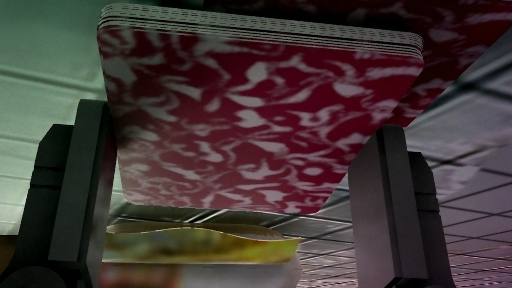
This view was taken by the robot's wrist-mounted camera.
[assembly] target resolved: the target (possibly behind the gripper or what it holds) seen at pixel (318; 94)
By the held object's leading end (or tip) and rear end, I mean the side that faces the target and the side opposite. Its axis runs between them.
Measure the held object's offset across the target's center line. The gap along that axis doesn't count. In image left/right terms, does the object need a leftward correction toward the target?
No
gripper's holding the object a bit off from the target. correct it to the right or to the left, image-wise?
to the right
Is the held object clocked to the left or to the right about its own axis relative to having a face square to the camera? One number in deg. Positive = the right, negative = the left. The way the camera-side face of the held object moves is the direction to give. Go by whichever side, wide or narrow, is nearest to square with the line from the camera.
6
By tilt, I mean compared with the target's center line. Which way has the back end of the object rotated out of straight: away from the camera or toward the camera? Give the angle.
Toward the camera, 6°
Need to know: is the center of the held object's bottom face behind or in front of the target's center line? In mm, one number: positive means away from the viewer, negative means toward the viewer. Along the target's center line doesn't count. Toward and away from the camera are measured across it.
3
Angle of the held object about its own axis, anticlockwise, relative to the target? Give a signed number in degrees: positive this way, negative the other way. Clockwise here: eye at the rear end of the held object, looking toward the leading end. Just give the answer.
-1
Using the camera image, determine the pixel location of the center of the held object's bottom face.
x=239, y=131
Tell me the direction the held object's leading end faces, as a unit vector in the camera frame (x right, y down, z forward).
[0.01, -0.90, 0.43]
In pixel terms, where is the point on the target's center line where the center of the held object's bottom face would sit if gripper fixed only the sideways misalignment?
x=319, y=126
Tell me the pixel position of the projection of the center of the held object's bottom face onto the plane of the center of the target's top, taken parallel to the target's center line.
x=240, y=99
